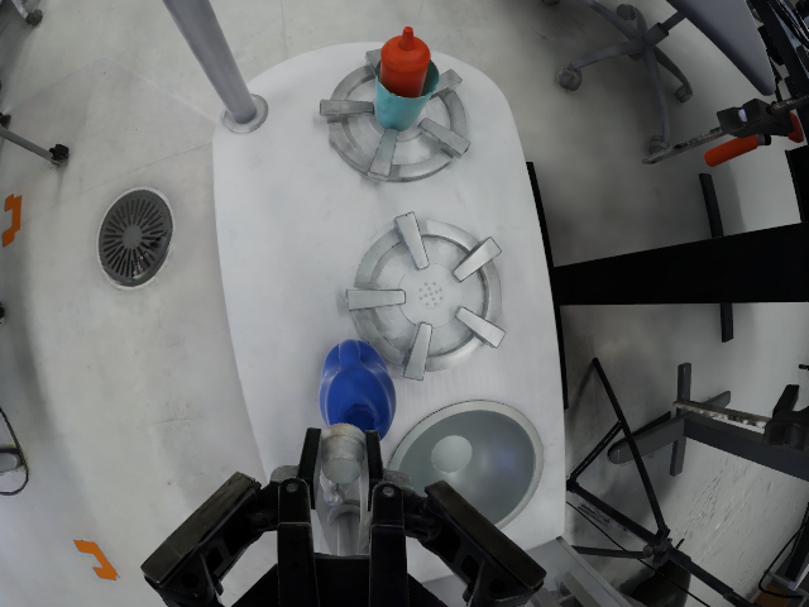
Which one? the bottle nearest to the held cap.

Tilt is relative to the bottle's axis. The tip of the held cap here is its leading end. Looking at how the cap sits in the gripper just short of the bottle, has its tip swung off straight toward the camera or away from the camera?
Its tip has swung 17.4° toward the camera.
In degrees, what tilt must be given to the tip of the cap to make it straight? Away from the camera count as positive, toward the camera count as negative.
+17.4°
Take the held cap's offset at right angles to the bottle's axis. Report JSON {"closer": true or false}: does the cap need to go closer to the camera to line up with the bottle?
{"closer": true}
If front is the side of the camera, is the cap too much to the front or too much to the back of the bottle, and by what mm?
Too much to the back, 4.6 mm.
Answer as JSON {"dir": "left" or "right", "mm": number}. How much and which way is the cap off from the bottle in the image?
{"dir": "left", "mm": 9.8}
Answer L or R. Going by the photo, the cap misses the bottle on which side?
L
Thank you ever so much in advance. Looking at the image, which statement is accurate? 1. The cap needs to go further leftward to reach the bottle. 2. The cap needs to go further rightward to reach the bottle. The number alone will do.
2
